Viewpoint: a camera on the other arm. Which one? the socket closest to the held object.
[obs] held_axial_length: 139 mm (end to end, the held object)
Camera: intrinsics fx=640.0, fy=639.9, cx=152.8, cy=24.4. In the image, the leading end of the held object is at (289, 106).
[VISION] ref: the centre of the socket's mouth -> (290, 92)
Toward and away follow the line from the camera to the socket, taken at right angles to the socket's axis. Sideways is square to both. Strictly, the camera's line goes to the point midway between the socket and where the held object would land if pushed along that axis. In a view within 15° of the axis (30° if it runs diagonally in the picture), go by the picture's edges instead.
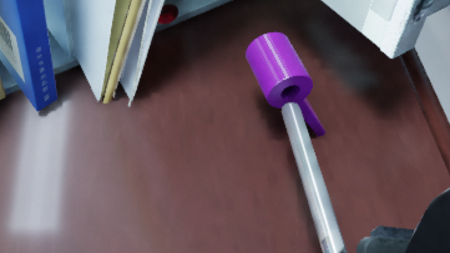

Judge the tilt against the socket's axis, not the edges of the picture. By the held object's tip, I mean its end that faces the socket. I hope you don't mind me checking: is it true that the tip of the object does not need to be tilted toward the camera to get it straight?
No
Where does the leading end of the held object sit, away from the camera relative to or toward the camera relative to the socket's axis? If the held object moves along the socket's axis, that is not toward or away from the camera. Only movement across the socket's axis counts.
Away
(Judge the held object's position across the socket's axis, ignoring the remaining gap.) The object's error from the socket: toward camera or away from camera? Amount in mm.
Away from camera, 5.2 mm.
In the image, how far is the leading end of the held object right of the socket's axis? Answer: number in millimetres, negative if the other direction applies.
-3.9
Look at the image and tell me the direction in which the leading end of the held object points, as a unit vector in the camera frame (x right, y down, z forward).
[-0.05, -0.60, 0.80]
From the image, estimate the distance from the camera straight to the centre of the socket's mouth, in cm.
35.3 cm
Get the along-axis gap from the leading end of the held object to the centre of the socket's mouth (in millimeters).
4.4 mm
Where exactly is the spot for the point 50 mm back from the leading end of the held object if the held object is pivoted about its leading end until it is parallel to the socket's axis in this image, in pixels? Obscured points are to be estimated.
(330, 184)
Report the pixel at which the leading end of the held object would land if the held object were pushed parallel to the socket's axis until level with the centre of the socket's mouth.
(286, 100)
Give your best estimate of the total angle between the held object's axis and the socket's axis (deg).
13 deg
